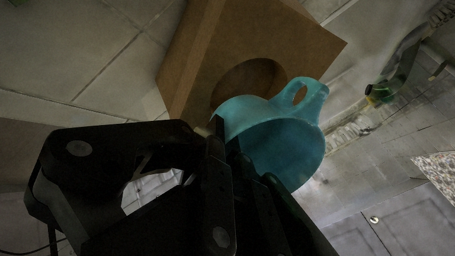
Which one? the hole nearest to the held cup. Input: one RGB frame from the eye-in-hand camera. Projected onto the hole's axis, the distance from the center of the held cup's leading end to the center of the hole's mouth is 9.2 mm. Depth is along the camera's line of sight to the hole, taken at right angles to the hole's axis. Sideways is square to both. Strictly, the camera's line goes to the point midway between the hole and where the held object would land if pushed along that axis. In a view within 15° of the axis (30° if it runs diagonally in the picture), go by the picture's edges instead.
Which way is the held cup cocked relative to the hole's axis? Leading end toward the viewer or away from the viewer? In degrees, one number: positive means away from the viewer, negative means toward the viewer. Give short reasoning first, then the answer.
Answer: Leading end at (241, 123)
50 mm back along its center line: (259, 158)
If it were straight, that would be at (262, 163)
The difference has a component of 4.7 px toward the viewer
At about 0.6 px/mm, that's 4.7 / 0.6 = 7.8 mm
Its tail end leans asin(7.8 / 50) = 9° that way, so its leading end points away from the viewer
=> +9
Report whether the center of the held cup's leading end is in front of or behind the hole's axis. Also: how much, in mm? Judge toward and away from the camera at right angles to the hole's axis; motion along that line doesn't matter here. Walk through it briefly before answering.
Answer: Leading end at (241, 123), hole at (250, 97)
Gap along the axis ≈ 9.2 mm
Pushed straight in, it lands at (237, 117)
Its miss has a component of 10.6 px away from the viewer
Scale that way ≈ 0.69 px/mm
Offset = 10.6 / 0.69 = 15.4 mm
=> 15.4 mm behind
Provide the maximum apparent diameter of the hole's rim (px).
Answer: 85
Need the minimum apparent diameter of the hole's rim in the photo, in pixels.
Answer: 60
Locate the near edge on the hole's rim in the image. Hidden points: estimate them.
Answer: (233, 66)
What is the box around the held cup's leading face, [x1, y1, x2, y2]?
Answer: [208, 93, 271, 148]
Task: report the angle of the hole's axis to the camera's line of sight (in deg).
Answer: 44
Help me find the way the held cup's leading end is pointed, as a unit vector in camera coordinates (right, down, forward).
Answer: [-0.25, -0.59, 0.77]
